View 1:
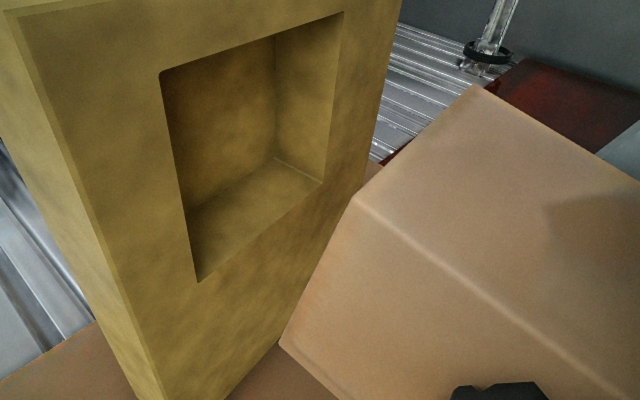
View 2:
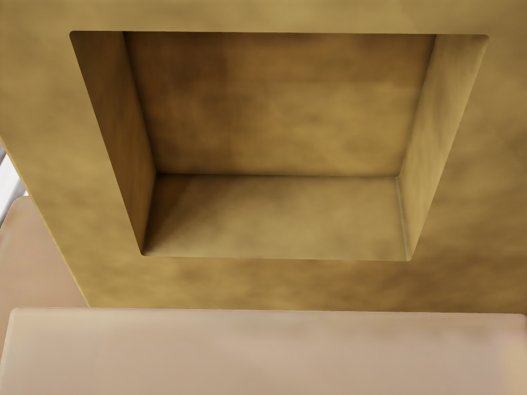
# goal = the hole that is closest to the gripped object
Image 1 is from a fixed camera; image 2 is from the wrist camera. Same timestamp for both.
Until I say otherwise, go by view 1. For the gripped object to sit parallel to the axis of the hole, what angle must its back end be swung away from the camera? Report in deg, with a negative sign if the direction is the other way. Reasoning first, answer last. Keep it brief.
If it were straight, the gripped object would be seen about 75° from end-on
It's seen about 84° from end-on
Its back end leans 84 - 75 = 9° away from the camera, so its leading end points towards the camera
So: -9
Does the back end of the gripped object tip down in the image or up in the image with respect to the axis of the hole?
Down
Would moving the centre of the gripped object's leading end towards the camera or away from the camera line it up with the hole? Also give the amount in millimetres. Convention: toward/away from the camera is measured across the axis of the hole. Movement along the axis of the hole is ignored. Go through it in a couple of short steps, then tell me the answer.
View 1: leading end at (372, 215), hole at (270, 148)
View 2: leading end at (268, 356), hole at (276, 170)
Let g be the gap along the axis, d the offset away from view 1's camera, and s the offset downward in view 1
s ≈ 3.3 mm
In view 1 it looks 30.4 mm out along the axis: 0.84 g + 0.54 d - 0.01 s = 30.4
In view 2 it looks -0.5 mm across the axis (right is positive): 0.74 d - 0.67 s = -0.5
Solving: g = 34.7 mm, d = 2.3 mm
So: Towards, 2.3 mm
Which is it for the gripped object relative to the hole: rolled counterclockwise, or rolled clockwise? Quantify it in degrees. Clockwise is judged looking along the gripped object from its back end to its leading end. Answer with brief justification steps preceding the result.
Across its leading end, its midline runs from (303, 290) to (419, 165)
Matched to the hole, that would run from (303, 290) to (419, 165)
So it's rolled about 0°
So: 0°
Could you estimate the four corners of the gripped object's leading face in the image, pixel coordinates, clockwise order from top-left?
(350, 196), (473, 81), (381, 223), (276, 344)
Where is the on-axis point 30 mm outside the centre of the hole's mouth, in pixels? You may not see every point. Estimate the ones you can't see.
(360, 194)
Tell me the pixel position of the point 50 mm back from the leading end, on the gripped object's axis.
(552, 349)
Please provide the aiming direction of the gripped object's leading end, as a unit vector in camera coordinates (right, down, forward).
[-0.77, -0.59, 0.23]
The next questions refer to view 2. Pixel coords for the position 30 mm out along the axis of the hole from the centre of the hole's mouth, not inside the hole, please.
(272, 317)
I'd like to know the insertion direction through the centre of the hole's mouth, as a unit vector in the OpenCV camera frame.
[0.03, -0.79, 0.61]
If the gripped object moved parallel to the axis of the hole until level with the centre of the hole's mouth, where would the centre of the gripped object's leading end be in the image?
(273, 183)
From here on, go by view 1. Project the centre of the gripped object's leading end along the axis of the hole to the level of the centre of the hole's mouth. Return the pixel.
(269, 160)
